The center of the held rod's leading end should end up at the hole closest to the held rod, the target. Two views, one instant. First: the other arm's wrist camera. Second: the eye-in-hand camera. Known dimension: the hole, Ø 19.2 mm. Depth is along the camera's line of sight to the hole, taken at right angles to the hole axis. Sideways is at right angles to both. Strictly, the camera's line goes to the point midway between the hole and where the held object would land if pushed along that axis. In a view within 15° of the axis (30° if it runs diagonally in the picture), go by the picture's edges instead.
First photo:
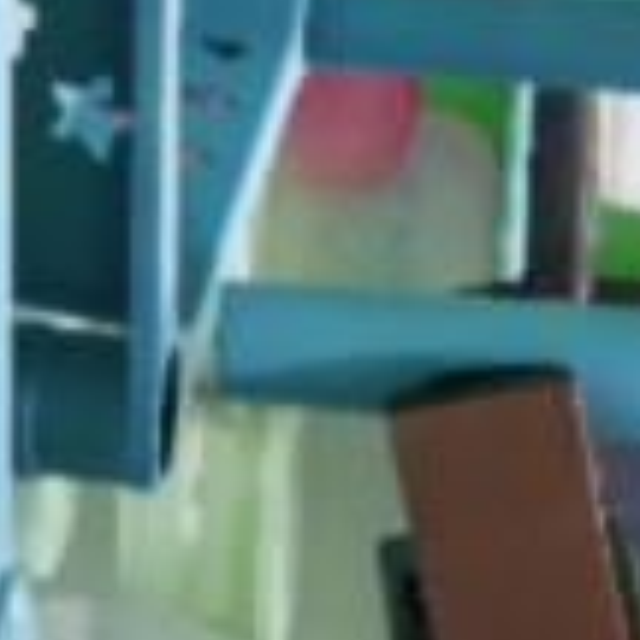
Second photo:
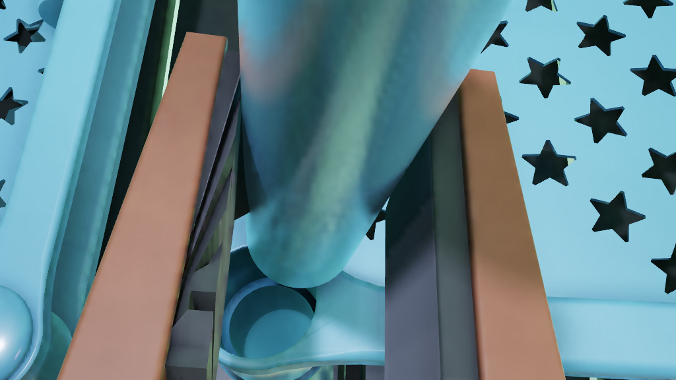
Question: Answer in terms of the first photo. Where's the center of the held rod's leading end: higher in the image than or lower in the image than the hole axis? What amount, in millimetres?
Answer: Higher, 11.5 mm

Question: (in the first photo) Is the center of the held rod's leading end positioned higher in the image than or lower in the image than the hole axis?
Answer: Higher

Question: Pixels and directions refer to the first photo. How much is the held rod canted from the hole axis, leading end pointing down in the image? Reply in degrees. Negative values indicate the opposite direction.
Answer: 1

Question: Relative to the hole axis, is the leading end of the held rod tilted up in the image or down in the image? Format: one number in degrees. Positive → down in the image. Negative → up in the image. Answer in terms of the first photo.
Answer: 1

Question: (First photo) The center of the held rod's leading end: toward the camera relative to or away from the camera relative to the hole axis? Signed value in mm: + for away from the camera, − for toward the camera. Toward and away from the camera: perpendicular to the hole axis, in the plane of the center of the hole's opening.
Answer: 1.5

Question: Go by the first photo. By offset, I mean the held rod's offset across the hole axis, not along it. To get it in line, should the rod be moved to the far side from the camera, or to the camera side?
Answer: To the camera side, 1.5 mm.

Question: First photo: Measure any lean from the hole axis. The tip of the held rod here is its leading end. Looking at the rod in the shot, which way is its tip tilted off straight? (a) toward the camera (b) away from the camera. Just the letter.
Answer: a

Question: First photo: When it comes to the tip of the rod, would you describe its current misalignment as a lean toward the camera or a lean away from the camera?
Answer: Toward
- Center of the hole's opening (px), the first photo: (169, 413)
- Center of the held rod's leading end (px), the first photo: (214, 338)
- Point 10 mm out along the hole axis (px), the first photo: (238, 421)
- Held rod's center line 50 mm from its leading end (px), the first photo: (555, 367)
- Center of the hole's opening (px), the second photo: (257, 299)
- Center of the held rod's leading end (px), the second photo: (300, 237)
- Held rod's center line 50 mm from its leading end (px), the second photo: (336, 105)
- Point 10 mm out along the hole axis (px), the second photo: (247, 280)
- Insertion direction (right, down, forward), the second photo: [0.06, 0.42, 0.91]
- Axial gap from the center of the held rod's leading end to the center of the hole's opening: 5.3 mm
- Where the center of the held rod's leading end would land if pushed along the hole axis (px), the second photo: (303, 248)
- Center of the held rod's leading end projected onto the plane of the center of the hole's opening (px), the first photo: (178, 334)
